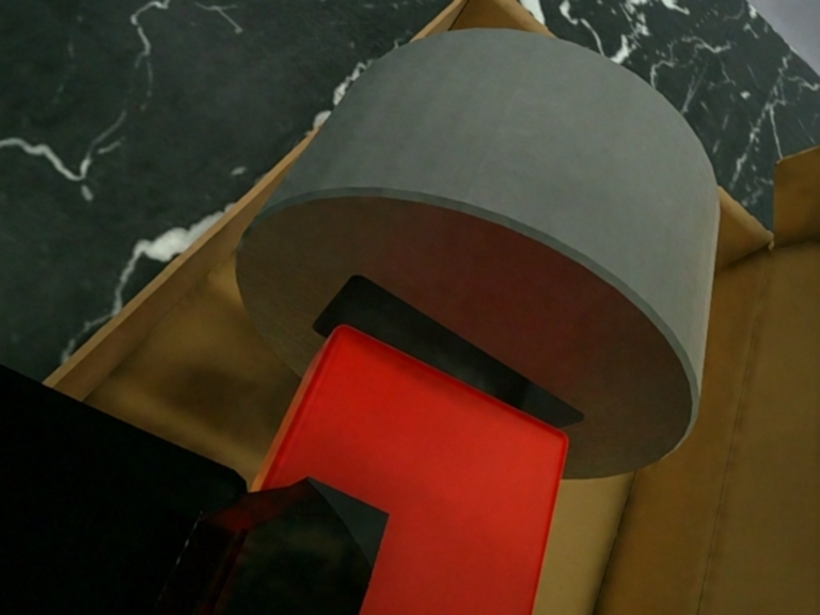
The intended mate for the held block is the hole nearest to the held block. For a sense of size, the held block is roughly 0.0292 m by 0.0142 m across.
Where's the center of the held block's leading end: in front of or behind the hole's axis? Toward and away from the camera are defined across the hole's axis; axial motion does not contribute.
in front
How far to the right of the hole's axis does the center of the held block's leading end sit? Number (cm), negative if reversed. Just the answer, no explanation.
0.04
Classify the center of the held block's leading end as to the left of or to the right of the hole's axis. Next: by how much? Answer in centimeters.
0.04 cm right
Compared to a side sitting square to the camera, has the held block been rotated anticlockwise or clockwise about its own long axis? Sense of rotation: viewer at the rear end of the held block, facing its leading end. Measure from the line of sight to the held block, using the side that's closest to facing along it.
clockwise
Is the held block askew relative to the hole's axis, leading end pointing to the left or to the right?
left
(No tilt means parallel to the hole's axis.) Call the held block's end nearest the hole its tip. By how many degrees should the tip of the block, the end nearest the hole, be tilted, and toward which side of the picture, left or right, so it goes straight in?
2° to the right
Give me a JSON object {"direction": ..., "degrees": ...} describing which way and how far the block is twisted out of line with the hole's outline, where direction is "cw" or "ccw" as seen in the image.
{"direction": "ccw", "degrees": 4}
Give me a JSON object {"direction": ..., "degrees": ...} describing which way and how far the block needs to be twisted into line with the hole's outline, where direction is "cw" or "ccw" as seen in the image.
{"direction": "cw", "degrees": 4}
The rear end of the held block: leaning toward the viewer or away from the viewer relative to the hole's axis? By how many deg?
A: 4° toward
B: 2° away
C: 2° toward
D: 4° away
D
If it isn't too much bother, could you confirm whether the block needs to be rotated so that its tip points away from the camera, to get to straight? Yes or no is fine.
Yes
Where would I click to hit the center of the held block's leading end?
[436, 393]
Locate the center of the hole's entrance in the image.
[441, 370]
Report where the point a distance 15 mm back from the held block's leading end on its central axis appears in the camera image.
[393, 519]
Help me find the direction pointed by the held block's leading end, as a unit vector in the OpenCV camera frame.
[0.33, -0.81, 0.48]
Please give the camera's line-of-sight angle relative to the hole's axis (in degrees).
62
